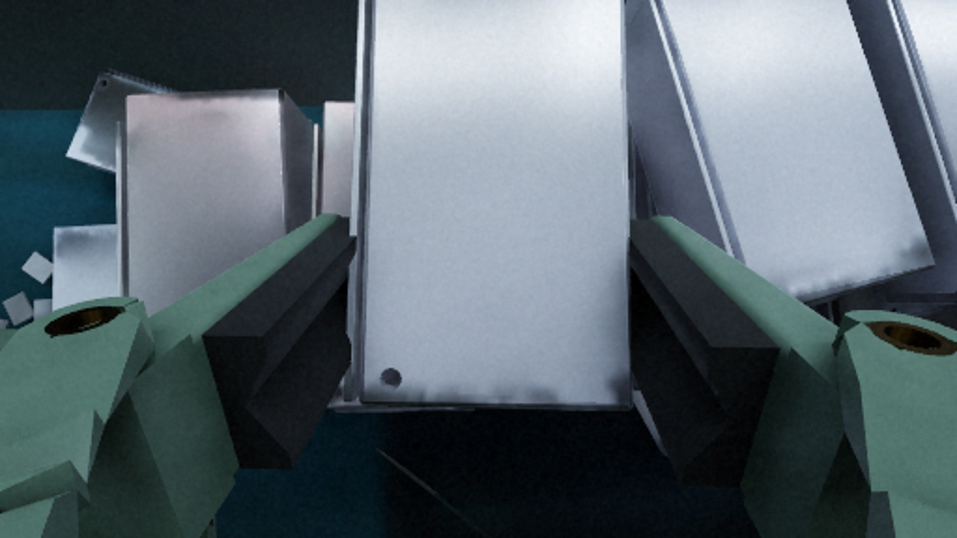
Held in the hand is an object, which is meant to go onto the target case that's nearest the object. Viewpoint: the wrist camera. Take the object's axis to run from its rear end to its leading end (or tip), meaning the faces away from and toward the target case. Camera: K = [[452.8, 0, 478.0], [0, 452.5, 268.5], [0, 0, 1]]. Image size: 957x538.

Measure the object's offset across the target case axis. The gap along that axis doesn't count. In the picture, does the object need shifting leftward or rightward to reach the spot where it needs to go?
It needs shifting rightward.
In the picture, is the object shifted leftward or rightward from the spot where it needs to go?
It's shifted leftward.
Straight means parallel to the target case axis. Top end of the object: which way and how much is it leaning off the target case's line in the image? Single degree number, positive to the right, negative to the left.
-5°
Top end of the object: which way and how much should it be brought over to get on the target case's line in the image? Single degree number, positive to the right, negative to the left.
5°
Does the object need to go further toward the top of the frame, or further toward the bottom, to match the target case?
Further toward the top
